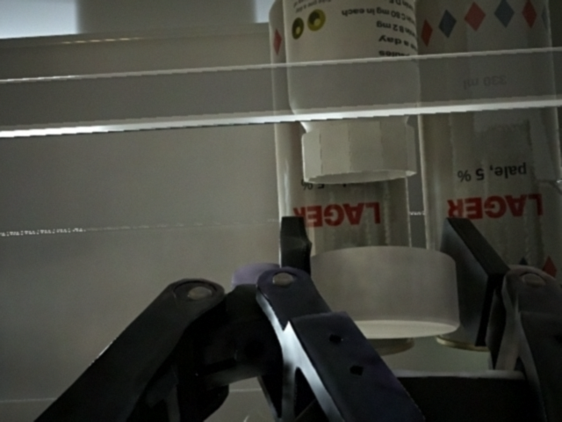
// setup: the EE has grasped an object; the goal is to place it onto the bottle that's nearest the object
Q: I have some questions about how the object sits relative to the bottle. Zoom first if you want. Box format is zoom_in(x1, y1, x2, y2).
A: zoom_in(230, 80, 490, 340)
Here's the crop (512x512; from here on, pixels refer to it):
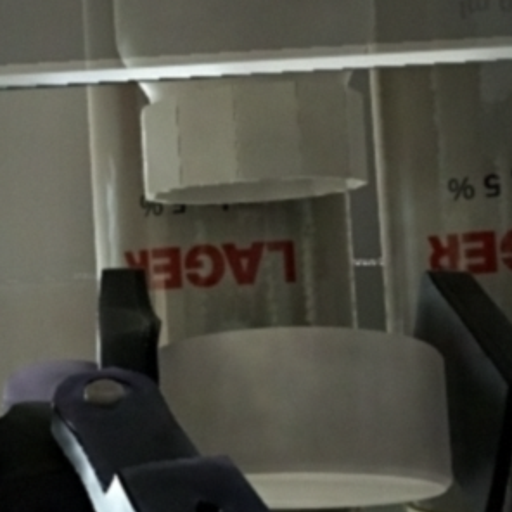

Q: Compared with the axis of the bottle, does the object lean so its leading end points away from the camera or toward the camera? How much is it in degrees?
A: away, 17°

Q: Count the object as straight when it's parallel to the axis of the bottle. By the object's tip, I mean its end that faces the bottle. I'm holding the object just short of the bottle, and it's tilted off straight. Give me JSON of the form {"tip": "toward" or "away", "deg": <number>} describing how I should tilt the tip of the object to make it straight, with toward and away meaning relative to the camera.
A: {"tip": "toward", "deg": 17}
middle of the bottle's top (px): x=254, y=192

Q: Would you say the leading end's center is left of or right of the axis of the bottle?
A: right

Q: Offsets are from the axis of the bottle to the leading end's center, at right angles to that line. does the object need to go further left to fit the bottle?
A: yes
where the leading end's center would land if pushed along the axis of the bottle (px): x=275, y=175
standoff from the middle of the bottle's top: 2.83 cm
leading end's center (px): x=286, y=365
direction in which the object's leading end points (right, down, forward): [0.01, -0.95, 0.32]

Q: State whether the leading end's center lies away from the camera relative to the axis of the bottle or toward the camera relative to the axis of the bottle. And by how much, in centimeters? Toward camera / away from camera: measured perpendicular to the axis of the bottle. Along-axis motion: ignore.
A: Can't tell exactly from this view: probably between 3.70 cm toward and 2.30 cm toward. I'd look again from closer, or from another side.
